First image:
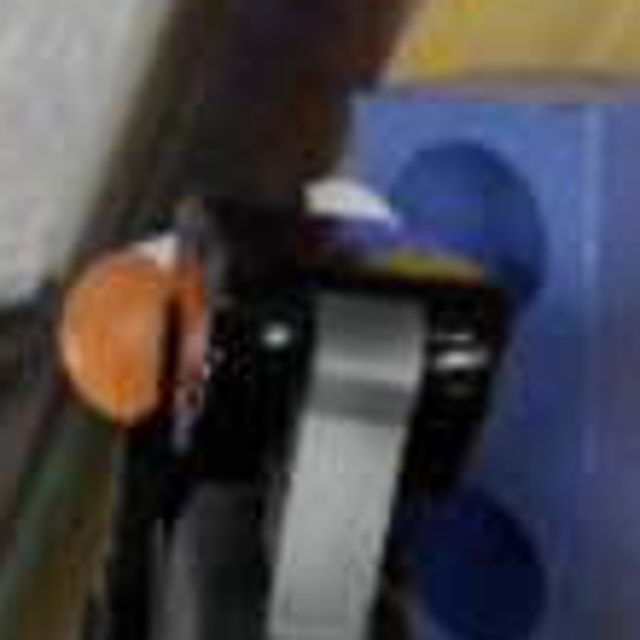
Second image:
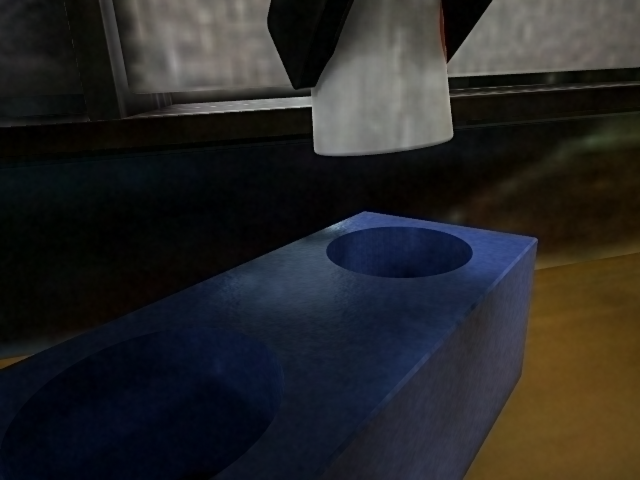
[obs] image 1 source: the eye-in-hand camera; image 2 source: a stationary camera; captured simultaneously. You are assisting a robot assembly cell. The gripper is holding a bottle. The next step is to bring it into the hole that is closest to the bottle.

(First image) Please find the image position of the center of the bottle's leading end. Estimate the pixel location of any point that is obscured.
(352, 270)
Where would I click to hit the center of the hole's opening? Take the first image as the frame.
(462, 237)
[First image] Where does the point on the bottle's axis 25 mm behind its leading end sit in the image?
(247, 303)
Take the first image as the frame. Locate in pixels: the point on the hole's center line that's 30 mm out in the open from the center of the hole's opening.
(359, 270)
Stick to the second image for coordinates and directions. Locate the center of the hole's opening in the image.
(397, 248)
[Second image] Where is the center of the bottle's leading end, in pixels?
(382, 145)
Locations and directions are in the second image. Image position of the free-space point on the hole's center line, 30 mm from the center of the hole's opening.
(398, 135)
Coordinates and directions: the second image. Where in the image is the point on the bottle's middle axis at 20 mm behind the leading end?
(375, 61)
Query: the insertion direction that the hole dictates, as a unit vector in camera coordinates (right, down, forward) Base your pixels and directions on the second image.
[0.05, 0.94, 0.33]
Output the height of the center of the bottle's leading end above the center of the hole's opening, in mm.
27.7 mm
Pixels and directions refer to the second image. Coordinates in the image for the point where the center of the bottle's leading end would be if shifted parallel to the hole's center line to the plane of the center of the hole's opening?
(382, 247)
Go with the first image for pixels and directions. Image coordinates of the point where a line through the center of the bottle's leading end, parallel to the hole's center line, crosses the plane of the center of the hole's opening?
(447, 240)
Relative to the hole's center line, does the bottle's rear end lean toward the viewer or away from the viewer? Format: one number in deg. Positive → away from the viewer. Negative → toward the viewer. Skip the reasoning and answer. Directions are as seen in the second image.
1
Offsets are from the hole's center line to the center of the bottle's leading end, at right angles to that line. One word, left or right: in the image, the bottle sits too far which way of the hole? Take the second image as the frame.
left
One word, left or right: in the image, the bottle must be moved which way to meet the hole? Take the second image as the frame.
right
